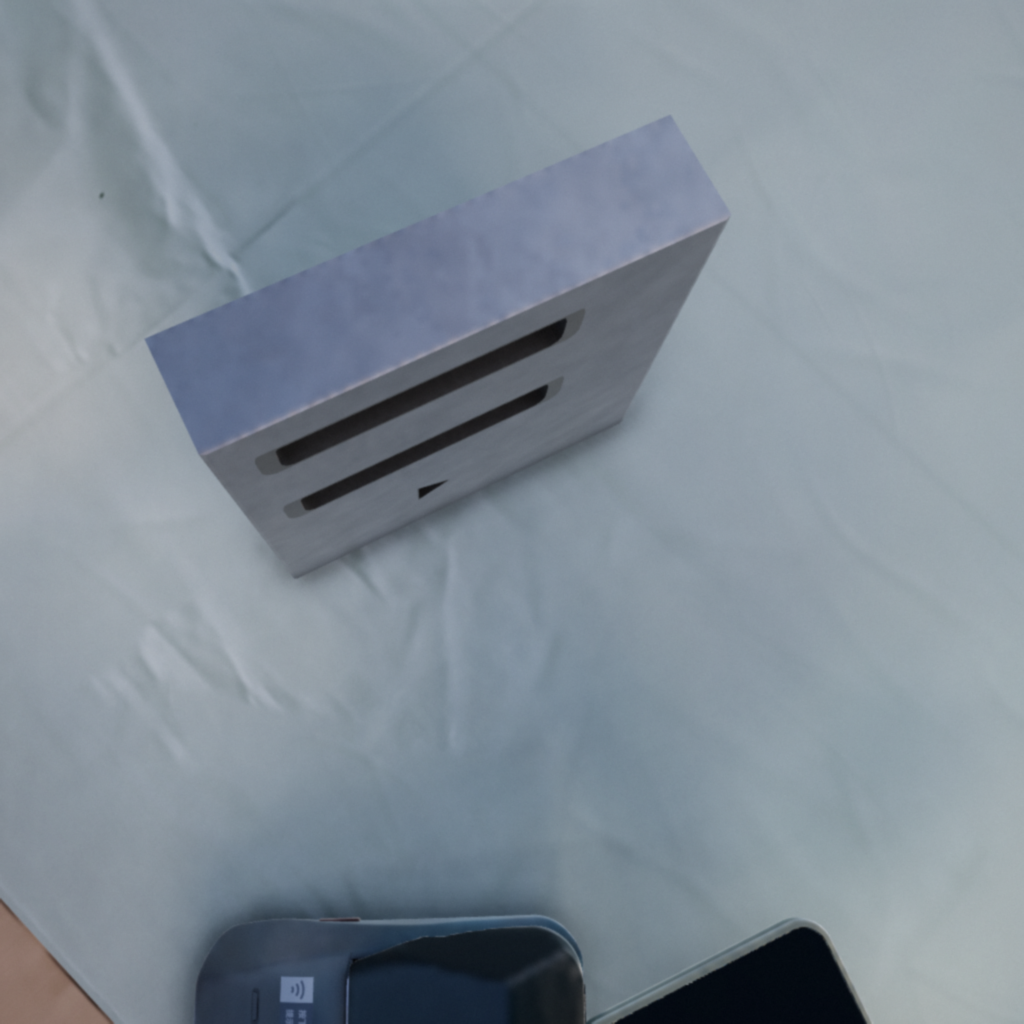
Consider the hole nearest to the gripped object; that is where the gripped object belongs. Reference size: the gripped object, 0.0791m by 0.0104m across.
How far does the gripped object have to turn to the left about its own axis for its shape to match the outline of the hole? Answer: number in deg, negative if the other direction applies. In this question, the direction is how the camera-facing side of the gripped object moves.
0

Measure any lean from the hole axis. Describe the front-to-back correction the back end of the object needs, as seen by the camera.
Leaning away from the camera

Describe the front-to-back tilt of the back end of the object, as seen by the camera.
Leaning toward the camera

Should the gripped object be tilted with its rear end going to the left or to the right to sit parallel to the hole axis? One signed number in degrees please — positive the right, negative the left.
3

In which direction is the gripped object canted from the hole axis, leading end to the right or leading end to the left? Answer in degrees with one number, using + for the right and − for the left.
3

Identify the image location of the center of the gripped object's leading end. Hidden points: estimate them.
(691, 968)

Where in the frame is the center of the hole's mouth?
(427, 448)

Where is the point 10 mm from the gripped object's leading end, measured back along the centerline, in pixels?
(707, 1003)

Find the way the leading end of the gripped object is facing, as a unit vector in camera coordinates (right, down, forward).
[-0.41, -0.88, 0.23]

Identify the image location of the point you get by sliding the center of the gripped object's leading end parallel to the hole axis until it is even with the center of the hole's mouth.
(423, 450)
